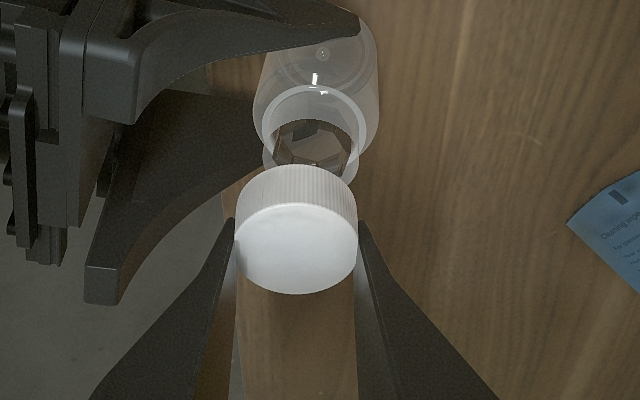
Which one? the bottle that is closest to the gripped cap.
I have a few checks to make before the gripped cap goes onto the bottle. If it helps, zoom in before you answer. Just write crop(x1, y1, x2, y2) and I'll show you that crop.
crop(190, 70, 400, 280)
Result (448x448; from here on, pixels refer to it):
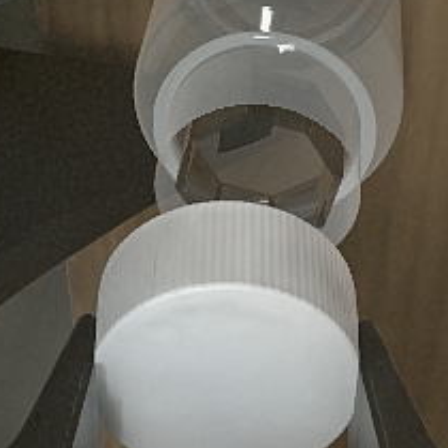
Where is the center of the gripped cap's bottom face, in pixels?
[227, 302]
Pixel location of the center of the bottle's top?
[258, 183]
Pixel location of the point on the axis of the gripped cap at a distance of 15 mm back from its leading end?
[226, 374]
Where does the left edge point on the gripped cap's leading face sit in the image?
[99, 294]
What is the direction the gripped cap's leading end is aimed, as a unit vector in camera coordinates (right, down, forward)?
[-0.02, -0.64, 0.77]
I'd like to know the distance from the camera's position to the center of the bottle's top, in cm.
20.7 cm
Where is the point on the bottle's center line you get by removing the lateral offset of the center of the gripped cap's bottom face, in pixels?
[249, 275]
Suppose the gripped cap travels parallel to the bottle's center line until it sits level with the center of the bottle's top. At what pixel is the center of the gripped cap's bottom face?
[238, 209]
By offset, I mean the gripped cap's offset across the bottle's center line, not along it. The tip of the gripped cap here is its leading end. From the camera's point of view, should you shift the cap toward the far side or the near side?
The near side
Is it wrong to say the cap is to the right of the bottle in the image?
Yes
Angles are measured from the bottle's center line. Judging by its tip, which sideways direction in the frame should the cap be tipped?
Right
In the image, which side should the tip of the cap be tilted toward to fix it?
Right
